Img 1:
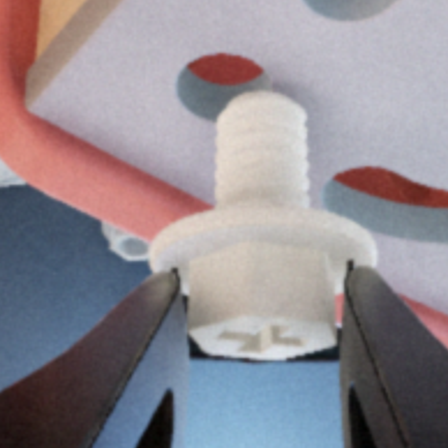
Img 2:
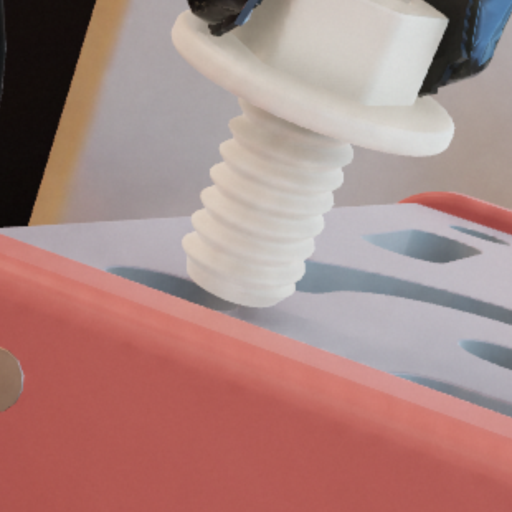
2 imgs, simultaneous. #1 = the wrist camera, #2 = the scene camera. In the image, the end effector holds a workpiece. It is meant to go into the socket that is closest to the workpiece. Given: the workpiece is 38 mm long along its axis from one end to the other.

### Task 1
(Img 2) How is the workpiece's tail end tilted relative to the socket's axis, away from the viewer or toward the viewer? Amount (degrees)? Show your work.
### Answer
If it were straight, the workpiece would be seen about 79° from end-on
It's seen about 68° from end-on
Its tail end leans 79 - 68 = 11° toward the viewer, so its leading end points away from the viewer
=> 11 degrees toward

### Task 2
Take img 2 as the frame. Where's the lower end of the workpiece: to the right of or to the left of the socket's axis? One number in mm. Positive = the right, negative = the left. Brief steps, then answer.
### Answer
Leading end at [235, 282], socket at [172, 288]
Gap along the axis ≈ 2.6 mm
Pushed straight in, it lands at [229, 303]
Its miss has a component of 58.5 px to the right
Scale that way ≈ 8.75 px/mm
Offset = 58.5 / 8.75 = 6.7 mm
=> +6.7

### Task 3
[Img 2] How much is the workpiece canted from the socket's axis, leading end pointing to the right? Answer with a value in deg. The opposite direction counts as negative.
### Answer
-4

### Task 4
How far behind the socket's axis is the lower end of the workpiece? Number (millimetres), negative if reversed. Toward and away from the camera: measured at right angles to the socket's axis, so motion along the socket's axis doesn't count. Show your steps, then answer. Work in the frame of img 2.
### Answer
Img 2: leading end at [235, 282], socket at [172, 288]
Img 1: leading end at [263, 109], socket at [223, 89]
Let g be the gap along the axis, d the offset away from img 2's camera, and s the offset to the right in img 2
s ≈ 6.7 mm
In img 2 it looks 2.6 mm out along the axis: 0.98 g + 0.2 d = 2.6
In img 1 it looks 2.8 mm out along the axis: 0.7 g - 0.69 d + 0.17 s = 2.8
Solving: g = 2.6 mm, d = 0.2 mm
=> +0.2

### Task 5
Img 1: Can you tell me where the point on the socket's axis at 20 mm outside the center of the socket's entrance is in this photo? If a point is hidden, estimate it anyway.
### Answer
[219, 185]

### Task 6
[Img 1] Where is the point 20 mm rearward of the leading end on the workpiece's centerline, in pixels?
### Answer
[265, 222]

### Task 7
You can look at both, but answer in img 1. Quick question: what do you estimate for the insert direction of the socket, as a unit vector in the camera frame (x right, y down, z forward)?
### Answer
[0.01, -0.62, 0.79]

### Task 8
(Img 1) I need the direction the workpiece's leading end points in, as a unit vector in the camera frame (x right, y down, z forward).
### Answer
[-0.01, -0.77, 0.64]

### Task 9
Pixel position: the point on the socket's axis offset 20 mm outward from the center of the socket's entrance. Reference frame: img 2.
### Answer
[223, 123]

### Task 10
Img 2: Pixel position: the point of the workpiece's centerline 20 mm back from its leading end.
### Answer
[298, 128]

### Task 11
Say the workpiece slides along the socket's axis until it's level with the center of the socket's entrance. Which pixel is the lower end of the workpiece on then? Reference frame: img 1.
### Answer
[263, 97]

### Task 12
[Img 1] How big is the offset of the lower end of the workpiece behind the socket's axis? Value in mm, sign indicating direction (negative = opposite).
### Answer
+1.6

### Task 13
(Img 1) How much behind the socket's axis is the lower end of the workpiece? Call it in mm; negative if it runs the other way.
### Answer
+1.6

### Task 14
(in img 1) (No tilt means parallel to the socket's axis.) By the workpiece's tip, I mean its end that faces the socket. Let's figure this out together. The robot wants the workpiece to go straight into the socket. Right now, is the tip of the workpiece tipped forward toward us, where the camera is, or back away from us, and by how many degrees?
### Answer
Forward toward us, 12 degrees.

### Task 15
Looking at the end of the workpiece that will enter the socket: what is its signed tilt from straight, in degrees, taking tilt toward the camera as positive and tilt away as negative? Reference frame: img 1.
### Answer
12°
